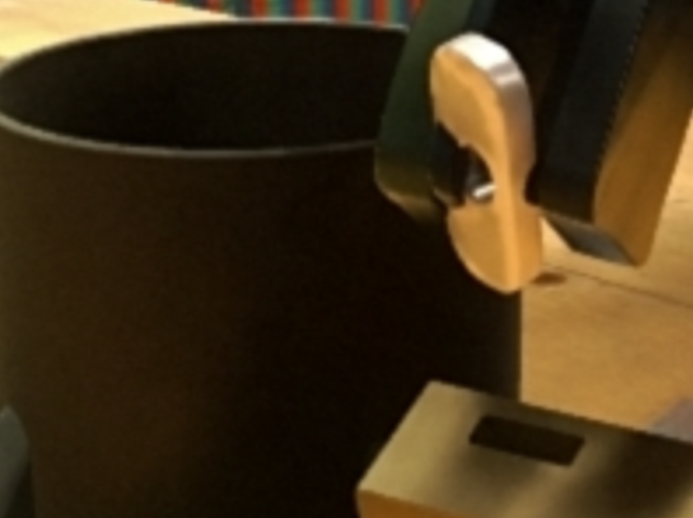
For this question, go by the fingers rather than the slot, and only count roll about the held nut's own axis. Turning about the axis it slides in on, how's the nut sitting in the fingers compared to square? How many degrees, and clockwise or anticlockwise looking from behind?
25.0 degrees clockwise
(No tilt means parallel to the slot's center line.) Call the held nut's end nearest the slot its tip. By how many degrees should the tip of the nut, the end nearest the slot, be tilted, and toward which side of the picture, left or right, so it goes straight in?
1.5° to the right
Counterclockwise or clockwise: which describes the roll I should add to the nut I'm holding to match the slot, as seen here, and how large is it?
Counterclockwise, 24.7°.
